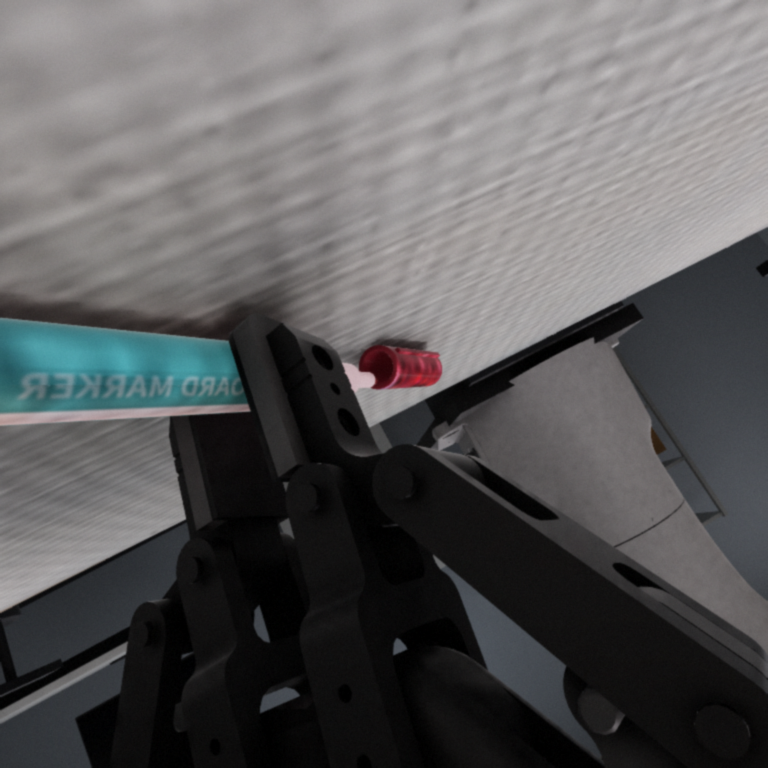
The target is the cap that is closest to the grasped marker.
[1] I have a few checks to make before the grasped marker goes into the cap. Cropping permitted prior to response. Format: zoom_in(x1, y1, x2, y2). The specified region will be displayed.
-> zoom_in(320, 340, 420, 440)
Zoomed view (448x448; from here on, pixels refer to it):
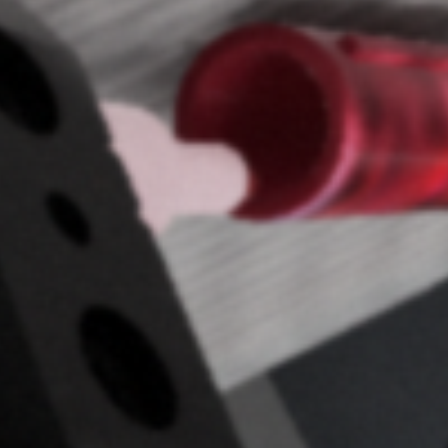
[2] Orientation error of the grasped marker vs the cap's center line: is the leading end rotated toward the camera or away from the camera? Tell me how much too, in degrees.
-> 0°
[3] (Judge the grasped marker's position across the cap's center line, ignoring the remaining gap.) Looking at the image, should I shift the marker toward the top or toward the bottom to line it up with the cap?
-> Shift it toward the top of the image.
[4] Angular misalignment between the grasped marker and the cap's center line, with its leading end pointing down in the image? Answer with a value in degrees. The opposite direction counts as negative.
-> 1
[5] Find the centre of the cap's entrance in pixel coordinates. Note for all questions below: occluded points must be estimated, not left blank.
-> (258, 122)
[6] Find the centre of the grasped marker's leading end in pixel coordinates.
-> (247, 179)
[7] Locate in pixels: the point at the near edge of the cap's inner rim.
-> (325, 123)
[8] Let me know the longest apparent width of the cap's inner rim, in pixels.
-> 150 px
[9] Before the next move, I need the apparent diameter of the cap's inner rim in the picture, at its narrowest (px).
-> 132 px
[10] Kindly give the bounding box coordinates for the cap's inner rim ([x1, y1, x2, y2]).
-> [192, 47, 325, 197]
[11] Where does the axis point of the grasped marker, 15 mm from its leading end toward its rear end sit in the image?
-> (149, 177)
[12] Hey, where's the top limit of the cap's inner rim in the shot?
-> (259, 47)
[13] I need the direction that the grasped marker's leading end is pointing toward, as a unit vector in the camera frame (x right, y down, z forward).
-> [0.45, 0.00, 0.89]
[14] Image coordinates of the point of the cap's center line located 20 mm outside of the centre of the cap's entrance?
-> (127, 116)
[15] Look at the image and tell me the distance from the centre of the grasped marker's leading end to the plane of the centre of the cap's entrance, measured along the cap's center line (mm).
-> 2.1 mm
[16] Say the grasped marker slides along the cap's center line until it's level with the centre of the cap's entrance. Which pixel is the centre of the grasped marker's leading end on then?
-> (260, 179)
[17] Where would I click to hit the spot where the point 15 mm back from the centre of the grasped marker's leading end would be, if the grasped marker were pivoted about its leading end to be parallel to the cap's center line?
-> (150, 180)
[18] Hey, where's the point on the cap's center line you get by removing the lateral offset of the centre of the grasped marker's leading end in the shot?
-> (245, 121)
